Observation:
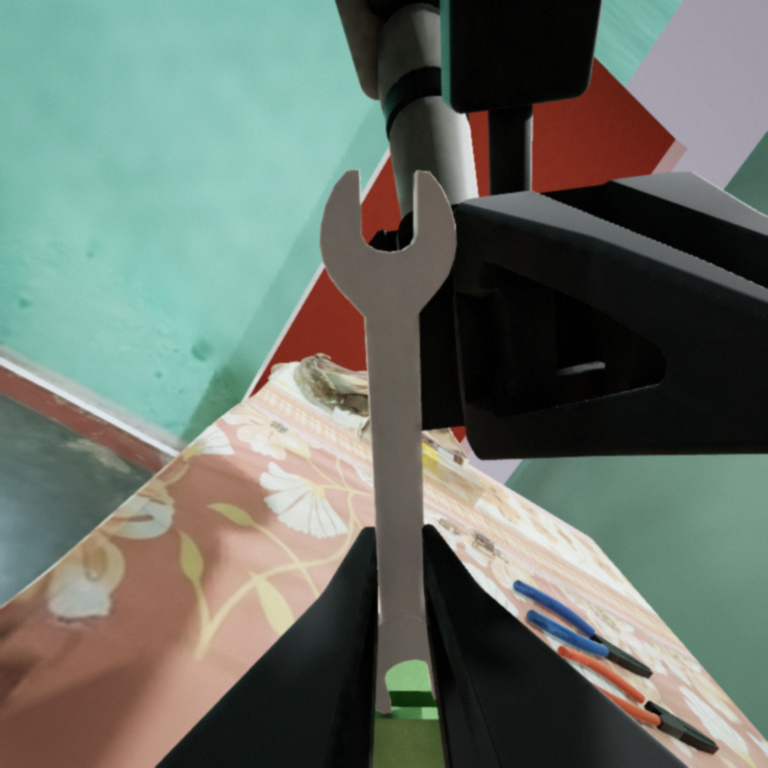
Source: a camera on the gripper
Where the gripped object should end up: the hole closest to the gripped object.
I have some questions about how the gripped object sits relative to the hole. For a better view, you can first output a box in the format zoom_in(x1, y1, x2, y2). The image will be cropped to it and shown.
zoom_in(210, 348, 630, 768)
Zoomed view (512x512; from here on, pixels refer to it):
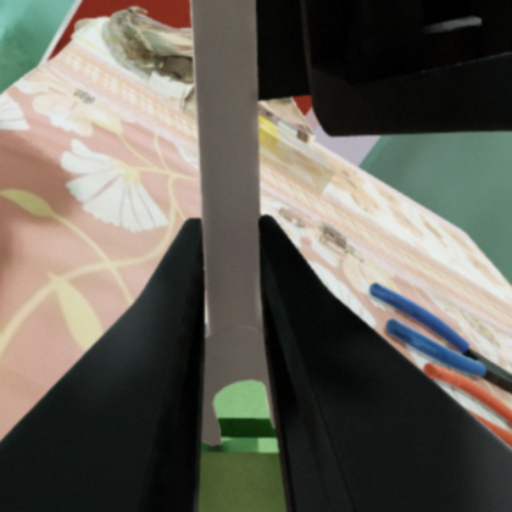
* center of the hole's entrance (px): (278, 428)
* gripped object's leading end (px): (239, 432)
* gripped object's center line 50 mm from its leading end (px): (229, 246)
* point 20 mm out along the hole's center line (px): (280, 353)
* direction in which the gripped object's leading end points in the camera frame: [0.05, 0.97, 0.24]
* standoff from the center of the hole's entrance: 2.2 mm
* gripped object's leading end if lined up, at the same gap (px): (278, 420)
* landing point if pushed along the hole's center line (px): (238, 440)
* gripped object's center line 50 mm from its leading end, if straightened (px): (242, 233)

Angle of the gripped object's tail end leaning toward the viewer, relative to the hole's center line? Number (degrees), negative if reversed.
+5.6

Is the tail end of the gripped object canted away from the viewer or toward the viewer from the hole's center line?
toward

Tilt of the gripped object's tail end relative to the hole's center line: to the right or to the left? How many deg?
left, 2.9°

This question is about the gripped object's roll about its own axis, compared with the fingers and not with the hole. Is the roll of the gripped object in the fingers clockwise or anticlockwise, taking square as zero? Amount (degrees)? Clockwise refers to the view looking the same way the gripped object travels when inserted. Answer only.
anticlockwise, 9.6°

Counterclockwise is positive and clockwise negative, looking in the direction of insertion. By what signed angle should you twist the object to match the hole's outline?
-9.8°

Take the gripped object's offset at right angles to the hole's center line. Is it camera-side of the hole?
Yes.

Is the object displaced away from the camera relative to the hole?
No
